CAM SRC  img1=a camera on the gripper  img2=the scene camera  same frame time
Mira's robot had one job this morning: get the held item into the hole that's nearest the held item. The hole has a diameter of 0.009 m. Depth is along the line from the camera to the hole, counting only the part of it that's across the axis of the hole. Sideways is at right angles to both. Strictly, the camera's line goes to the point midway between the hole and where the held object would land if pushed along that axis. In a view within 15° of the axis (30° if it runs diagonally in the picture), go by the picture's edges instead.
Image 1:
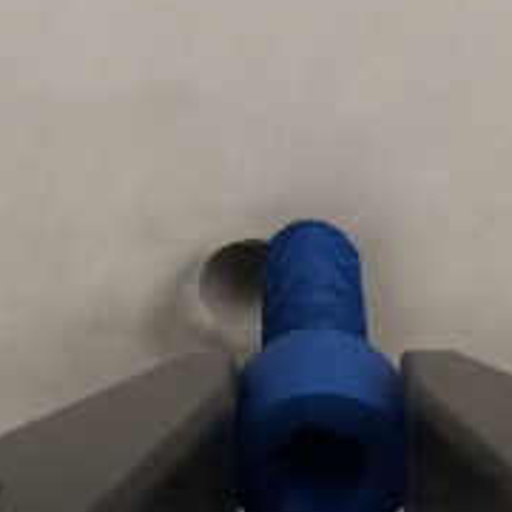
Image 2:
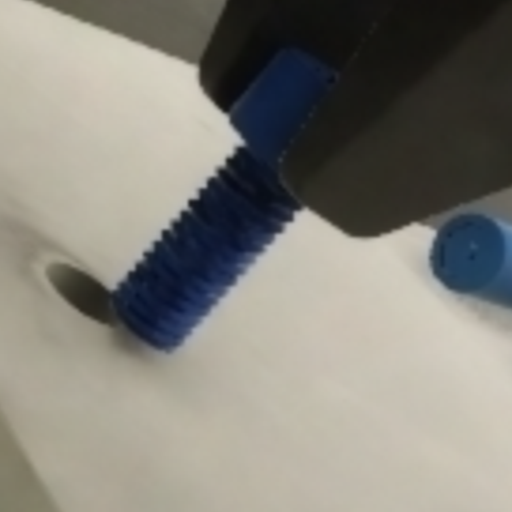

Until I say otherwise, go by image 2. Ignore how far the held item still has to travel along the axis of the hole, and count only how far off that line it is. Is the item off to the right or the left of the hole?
It's off to the right.

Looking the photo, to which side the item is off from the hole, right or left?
Right

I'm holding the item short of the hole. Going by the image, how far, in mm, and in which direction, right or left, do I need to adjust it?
6 mm, left

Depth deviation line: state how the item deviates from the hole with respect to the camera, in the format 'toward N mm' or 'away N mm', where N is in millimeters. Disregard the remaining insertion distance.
toward 2 mm

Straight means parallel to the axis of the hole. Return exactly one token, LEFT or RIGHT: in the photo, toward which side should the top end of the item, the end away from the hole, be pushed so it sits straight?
LEFT

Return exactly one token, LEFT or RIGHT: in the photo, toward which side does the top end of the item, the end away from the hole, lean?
RIGHT

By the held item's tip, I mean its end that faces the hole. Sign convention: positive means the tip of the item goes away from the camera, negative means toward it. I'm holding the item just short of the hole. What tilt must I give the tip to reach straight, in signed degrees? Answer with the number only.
3

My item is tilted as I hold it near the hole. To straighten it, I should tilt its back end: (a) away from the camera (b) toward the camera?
b

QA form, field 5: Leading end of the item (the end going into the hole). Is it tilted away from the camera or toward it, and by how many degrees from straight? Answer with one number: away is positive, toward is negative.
-3°
